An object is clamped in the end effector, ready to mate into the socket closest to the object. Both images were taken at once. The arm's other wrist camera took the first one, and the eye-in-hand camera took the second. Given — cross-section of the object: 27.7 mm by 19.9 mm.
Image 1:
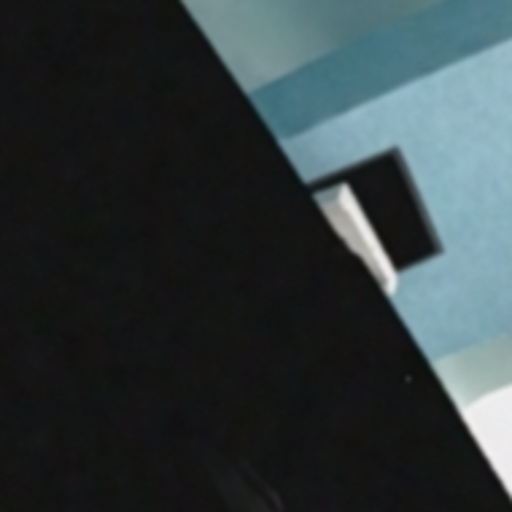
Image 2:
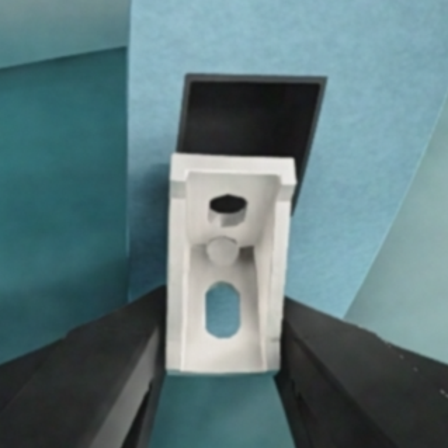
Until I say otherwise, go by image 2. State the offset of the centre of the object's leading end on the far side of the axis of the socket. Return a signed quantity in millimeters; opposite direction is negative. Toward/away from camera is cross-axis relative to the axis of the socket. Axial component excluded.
4.1
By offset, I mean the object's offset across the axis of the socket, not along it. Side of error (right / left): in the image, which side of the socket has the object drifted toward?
Left
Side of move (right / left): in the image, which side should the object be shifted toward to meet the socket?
Right
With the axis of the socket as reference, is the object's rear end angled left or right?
left
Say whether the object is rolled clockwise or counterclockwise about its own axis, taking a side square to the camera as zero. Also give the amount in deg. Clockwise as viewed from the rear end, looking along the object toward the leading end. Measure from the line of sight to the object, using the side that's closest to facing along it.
clockwise, 4.6°
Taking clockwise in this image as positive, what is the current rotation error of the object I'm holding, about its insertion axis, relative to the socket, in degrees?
-3.7°
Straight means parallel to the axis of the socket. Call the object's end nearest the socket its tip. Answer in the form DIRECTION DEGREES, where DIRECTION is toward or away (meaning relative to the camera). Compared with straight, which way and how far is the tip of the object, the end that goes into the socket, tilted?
toward 10.6
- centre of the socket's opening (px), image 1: [334, 239]
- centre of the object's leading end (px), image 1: [297, 257]
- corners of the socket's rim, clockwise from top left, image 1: [224, 224], [391, 149], [437, 254], [286, 314]
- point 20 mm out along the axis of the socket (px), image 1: [342, 315]
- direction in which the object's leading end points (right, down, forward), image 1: [0.33, -0.57, 0.75]
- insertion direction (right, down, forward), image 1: [0.08, -0.59, 0.80]
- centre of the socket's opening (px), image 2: [244, 155]
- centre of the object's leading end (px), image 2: [226, 203]
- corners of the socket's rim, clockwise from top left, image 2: [186, 80], [324, 83], [289, 212], [174, 216]
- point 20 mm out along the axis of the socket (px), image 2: [268, 241]
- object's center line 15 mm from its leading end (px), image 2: [226, 282]
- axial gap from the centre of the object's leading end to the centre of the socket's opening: 6.4 mm
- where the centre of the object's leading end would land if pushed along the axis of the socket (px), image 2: [220, 178]
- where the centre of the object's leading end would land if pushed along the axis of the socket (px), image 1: [297, 235]
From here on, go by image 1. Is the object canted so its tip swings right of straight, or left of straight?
Right
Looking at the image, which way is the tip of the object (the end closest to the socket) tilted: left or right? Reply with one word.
right
